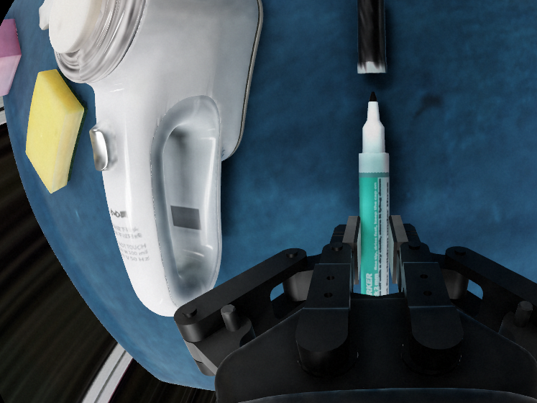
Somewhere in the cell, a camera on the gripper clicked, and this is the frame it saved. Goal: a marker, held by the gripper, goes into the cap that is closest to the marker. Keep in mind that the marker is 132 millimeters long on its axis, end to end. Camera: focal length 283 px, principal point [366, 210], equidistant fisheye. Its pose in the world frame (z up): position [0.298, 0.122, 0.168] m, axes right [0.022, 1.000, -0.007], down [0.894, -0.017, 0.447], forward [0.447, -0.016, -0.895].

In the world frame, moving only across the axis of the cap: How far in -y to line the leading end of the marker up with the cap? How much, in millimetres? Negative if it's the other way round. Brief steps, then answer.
Move right ≈ -0.2 mm, along [0.00, 1.00, 0.01]
Move away from the camera ≈ 2.2 mm, along [0.00, 0.01, -1.00]
y: -0.2 × 1.0 + 2.2 × 0.01 = -0.2 mm
Answer: 0.2
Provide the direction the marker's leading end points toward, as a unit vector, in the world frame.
[-0.95, 0.01, -0.31]
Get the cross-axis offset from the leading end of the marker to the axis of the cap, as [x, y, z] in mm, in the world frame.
[0.0, -0.2, -2.2]
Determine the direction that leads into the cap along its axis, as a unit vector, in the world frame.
[-1.00, 0.00, 0.00]
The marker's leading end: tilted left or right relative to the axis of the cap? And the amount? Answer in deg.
0°
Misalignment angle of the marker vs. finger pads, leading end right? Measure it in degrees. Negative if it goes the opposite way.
0
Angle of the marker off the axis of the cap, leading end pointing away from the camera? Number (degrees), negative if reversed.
18
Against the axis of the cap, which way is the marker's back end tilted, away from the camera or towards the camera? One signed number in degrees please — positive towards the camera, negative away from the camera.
18
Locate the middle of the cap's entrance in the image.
[372, 73]
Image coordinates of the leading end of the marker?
[372, 92]
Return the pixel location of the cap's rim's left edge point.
[360, 73]
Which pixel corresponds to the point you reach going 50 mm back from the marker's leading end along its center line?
[374, 183]
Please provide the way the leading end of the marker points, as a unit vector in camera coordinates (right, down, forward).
[-0.01, -0.99, -0.15]
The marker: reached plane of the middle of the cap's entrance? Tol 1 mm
No
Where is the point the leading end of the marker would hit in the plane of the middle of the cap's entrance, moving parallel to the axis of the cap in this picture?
[372, 73]
